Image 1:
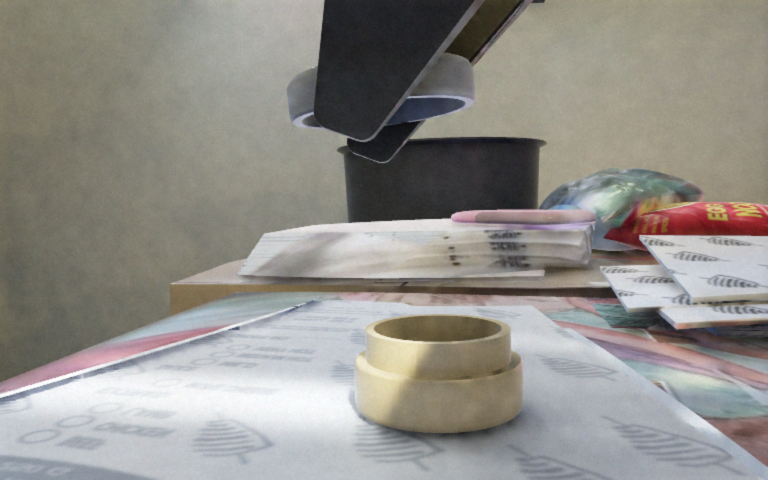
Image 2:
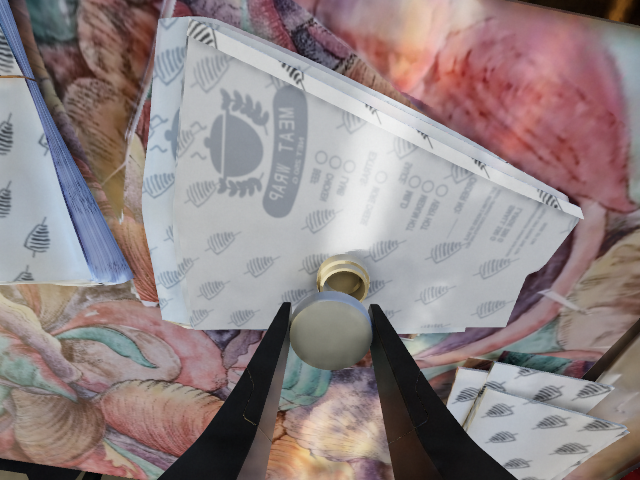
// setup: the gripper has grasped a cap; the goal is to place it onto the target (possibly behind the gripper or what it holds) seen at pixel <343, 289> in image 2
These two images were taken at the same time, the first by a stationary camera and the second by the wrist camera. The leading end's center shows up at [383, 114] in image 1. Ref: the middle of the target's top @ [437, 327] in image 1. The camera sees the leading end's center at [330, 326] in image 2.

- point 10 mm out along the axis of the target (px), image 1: [436, 284]
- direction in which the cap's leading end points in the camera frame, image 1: [0.11, 0.99, 0.05]
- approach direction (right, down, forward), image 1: [0.02, 1.00, 0.07]
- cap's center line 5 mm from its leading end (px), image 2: [330, 332]
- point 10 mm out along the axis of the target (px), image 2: [344, 298]
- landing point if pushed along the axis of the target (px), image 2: [329, 275]
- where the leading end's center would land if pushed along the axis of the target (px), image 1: [388, 337]
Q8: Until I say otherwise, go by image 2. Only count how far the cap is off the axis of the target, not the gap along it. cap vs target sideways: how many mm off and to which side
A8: 9.1 mm, left
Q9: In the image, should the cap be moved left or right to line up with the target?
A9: Right
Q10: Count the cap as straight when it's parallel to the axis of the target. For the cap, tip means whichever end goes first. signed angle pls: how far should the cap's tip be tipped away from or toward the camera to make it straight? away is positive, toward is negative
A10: -5.1°
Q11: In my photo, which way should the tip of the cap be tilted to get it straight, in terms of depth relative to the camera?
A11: Toward the camera
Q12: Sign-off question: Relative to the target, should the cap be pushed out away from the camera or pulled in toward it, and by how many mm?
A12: Out away from the camera, 11.8 mm
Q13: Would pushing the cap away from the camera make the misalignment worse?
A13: No
